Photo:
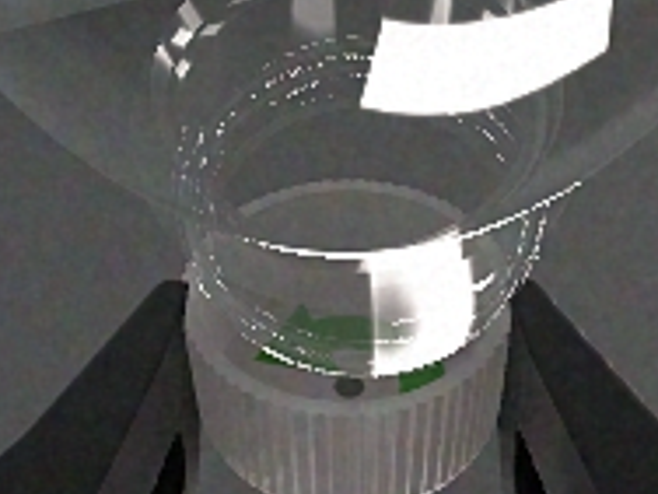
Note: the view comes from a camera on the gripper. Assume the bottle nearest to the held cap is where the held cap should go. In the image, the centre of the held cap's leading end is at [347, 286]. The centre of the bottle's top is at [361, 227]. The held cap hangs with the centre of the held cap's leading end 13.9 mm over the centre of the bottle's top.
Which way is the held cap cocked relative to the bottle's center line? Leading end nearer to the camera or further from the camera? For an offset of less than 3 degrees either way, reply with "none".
Further

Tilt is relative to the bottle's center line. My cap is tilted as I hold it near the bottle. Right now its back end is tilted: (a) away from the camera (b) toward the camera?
b
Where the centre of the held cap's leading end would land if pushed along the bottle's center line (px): [342, 211]

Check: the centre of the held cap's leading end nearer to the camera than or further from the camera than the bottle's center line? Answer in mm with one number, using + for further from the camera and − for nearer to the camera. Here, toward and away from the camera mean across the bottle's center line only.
1.6
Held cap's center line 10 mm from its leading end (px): [348, 354]

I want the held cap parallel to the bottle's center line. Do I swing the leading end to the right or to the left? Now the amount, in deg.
Left, 2 degrees

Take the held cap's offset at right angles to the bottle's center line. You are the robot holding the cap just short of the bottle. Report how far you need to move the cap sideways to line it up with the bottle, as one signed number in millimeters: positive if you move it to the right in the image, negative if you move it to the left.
+1.5 mm
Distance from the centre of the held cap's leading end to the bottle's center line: 2.2 mm
